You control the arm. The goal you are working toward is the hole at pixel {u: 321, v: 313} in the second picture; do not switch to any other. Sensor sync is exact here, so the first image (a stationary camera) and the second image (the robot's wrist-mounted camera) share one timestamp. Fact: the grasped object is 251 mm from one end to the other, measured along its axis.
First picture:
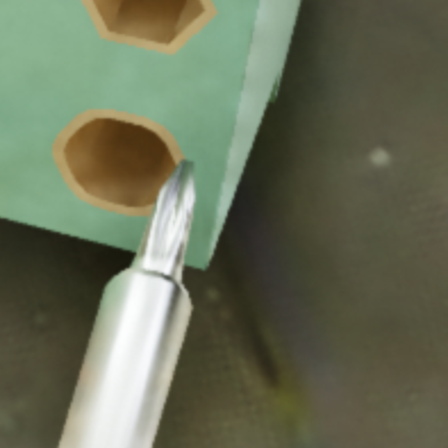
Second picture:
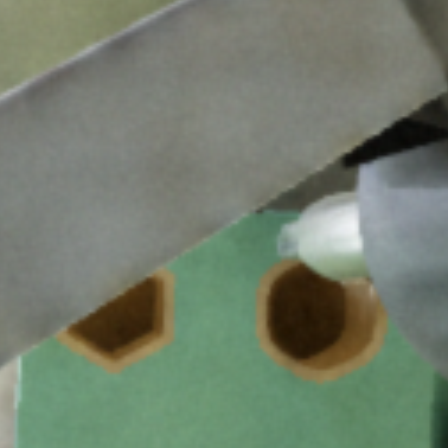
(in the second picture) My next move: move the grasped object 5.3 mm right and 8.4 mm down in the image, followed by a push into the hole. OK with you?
Not yet. Tilt the grasped object's back end 13.3 degrees left and 2.2 degrees down in the image, pivoting on its leading end. Then make that move, and slide it straight in.
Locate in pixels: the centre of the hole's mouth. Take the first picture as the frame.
(120, 163)
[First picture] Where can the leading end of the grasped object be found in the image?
(188, 160)
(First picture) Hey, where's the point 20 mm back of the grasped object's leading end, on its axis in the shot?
(147, 304)
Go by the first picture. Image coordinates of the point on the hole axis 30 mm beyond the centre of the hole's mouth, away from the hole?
(47, 338)
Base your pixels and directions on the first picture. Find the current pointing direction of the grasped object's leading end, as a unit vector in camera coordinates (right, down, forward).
[0.33, -0.85, 0.42]
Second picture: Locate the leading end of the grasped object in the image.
(281, 245)
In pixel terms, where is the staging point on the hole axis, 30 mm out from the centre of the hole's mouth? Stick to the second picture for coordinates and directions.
(353, 317)
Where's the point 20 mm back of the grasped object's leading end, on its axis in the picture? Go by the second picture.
(338, 235)
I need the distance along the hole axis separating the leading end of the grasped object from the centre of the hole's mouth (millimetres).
2.6
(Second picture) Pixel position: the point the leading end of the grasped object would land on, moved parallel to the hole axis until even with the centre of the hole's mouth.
(279, 245)
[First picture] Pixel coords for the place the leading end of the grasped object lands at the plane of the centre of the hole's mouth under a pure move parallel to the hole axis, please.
(193, 146)
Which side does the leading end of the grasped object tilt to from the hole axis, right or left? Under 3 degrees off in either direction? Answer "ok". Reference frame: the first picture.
left
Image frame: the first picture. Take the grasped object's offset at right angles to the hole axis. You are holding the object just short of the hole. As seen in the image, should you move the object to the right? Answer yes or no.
No
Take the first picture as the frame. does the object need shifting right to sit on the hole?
no
